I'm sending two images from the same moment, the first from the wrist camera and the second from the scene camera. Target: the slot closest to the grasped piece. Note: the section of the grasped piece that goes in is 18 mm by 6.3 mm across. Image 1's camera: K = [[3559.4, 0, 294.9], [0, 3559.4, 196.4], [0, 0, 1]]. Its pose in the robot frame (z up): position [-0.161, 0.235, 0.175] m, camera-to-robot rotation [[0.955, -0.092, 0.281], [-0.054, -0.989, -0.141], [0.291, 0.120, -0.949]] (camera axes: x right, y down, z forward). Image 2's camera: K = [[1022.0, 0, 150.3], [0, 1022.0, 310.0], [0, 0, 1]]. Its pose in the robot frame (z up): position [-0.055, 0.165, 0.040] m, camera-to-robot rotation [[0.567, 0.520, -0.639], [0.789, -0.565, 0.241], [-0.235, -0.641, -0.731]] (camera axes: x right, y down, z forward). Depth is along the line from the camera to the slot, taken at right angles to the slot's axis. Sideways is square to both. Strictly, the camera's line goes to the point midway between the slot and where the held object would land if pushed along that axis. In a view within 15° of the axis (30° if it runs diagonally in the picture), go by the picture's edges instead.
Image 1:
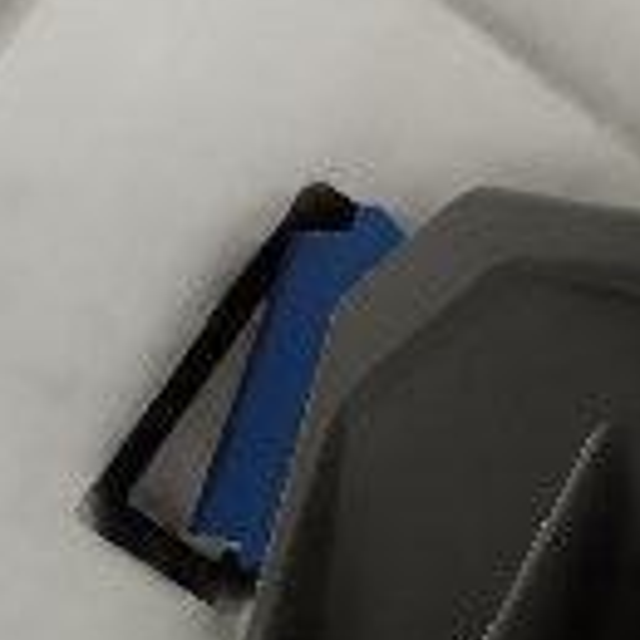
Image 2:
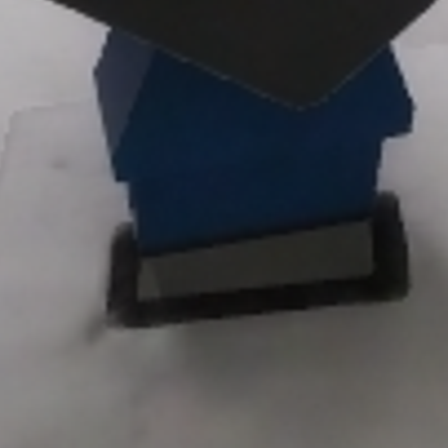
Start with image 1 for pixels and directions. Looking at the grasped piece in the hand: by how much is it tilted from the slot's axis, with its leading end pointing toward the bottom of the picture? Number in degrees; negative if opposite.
10
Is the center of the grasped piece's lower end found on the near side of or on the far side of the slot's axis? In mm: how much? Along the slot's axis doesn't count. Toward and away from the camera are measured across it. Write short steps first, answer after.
Image 1: leading end at [286, 398], slot at [267, 396]
Image 2: leading end at [247, 209], slot at [251, 255]
Let g be the gap along the axis, d the offset away from image 1's camera, and s the offset downward in image 1
s ≈ -0.5 mm
In image 1 it looks 1.0 mm out along the axis: 0.33 g + 0.94 d = 1.0
In image 2 it looks 3.5 mm out along the axis: 0.7 g - 0.71 d + 0.08 s = 3.5
Solving: g = 4.5 mm, d = -0.5 mm
Answer: 0.5 mm to the near side
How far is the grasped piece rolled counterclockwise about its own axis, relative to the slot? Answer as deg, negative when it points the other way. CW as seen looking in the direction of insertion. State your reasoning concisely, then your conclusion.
Across its leading end, its midline runs from [234, 549] to [337, 249]
Matched to the slot, that would run from [205, 533] to [366, 265]
So it's rolled about 13° counterclockwise
Answer: 13
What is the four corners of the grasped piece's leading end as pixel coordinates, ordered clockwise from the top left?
[291, 230], [383, 268], [281, 566], [187, 531]
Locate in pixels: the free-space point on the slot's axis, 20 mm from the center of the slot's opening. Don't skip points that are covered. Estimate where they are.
[374, 462]
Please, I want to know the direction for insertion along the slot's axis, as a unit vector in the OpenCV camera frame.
[-0.29, -0.12, 0.95]
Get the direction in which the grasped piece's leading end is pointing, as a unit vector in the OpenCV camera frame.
[-0.44, -0.01, 0.90]
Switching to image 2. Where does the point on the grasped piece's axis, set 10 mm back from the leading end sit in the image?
[249, 114]
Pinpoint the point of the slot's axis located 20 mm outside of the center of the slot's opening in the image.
[202, 51]
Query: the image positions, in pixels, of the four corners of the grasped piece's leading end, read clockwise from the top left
[127, 200], [348, 162], [371, 219], [140, 259]
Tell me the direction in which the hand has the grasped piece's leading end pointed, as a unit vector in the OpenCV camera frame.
[0.06, 0.59, 0.80]
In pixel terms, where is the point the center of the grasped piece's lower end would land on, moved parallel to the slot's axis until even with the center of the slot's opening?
[256, 249]
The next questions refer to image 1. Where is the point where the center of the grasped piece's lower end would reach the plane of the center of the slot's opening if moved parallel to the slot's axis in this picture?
[264, 384]
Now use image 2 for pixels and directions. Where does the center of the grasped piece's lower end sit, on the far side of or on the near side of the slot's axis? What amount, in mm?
0.5 mm to the far side
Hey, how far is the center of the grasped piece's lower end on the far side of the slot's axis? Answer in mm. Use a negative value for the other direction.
0.5
